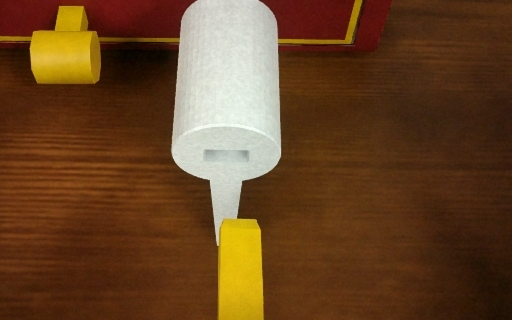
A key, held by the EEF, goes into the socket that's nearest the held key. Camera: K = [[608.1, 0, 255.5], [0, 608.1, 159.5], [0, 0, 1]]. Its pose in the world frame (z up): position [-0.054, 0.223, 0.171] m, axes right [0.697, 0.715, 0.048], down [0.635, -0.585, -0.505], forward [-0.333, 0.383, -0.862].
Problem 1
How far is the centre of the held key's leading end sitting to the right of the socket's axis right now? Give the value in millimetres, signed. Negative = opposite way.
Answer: 3
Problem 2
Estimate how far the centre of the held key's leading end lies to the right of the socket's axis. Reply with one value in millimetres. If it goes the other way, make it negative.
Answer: 3
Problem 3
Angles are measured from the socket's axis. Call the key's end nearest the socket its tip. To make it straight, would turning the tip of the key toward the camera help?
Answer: Yes
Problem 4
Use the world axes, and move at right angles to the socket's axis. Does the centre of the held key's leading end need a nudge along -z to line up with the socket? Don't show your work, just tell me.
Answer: Yes
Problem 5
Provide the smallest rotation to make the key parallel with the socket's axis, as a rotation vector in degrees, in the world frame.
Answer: [7, 7, -1]
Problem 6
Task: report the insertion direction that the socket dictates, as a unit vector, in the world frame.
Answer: [-0.72, 0.69, 0.00]
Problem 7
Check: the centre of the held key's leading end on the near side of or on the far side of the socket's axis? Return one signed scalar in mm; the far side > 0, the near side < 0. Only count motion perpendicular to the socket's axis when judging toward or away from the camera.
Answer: -7
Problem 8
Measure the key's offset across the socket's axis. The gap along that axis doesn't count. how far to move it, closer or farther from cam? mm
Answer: farther, 7 mm
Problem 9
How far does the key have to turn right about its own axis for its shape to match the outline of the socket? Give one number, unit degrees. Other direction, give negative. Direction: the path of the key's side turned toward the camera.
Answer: -3
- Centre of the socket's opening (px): (226, 156)
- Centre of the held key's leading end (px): (239, 219)
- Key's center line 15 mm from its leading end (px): (240, 288)
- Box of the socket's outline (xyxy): [202, 149, 249, 162]
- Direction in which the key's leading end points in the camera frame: [-0.03, -0.77, 0.64]
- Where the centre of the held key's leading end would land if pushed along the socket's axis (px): (240, 138)
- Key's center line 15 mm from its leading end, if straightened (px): (238, 293)
